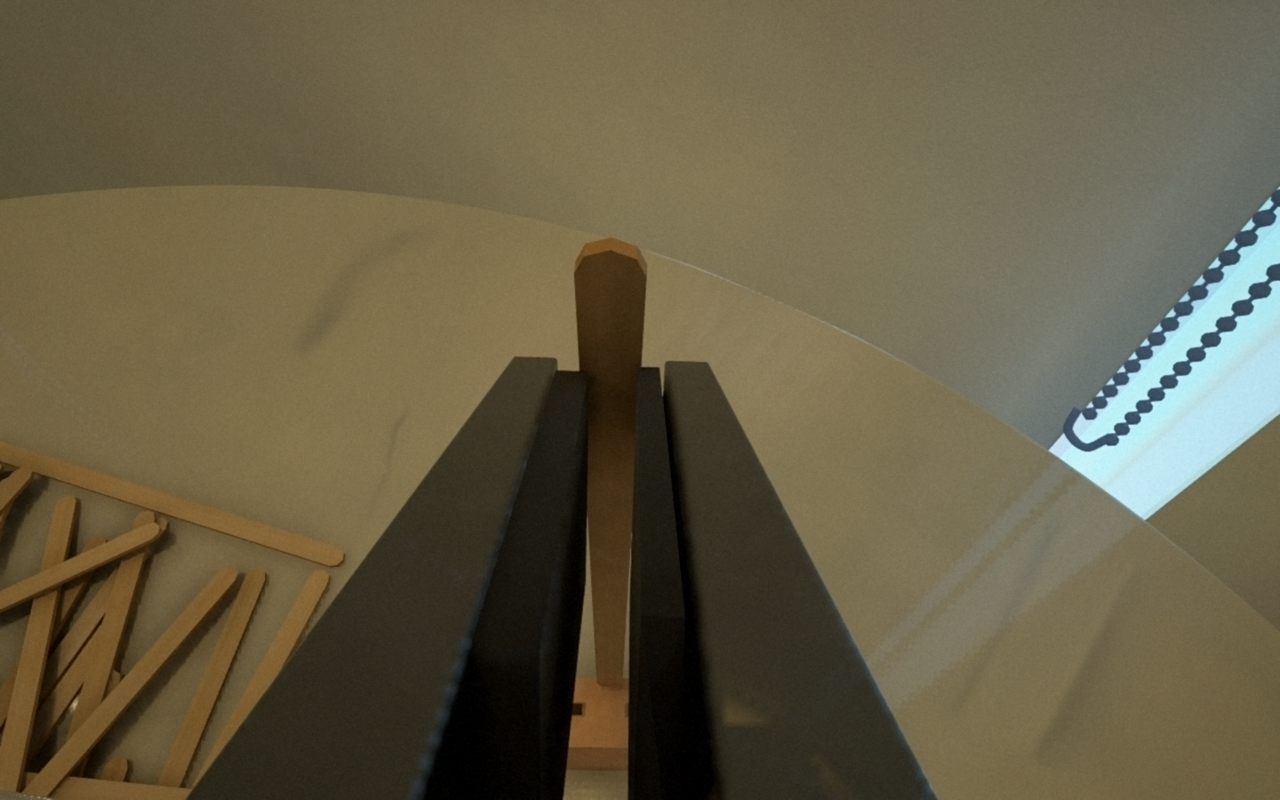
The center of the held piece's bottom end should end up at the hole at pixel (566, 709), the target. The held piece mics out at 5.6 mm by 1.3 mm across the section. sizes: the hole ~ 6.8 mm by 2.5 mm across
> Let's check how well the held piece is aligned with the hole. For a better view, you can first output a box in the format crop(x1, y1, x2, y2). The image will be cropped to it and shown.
crop(510, 620, 670, 780)
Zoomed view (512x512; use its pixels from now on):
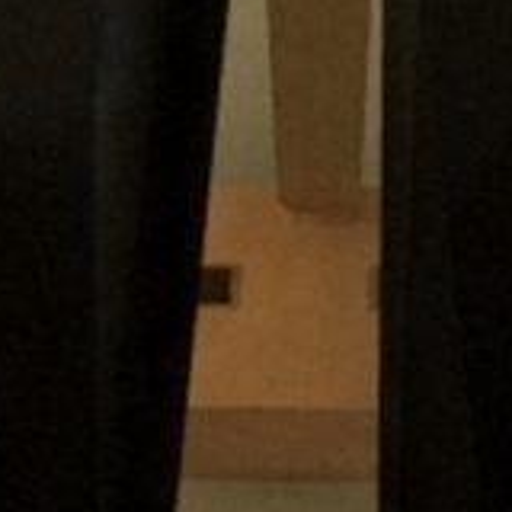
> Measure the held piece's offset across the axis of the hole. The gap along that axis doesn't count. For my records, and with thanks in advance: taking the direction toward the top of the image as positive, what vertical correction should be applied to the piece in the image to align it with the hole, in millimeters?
-4.8 mm
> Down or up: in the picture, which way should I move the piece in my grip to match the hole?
down
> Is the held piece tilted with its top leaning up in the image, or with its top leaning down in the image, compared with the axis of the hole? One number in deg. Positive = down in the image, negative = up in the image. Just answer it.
1
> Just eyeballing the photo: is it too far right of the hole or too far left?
It's too far right.
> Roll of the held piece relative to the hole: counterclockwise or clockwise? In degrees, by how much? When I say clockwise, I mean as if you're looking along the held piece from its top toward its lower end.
clockwise, 2°
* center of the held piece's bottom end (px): [319, 205]
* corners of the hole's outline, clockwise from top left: [134, 266], [232, 267], [230, 305], [131, 303]
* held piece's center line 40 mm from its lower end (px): [319, 35]
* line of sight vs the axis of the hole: 13°
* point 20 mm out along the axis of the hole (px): [164, 211]
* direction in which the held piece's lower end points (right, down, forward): [-0.03, 0.54, 0.84]
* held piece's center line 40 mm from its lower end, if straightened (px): [312, 21]
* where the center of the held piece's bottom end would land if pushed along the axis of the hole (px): [319, 214]
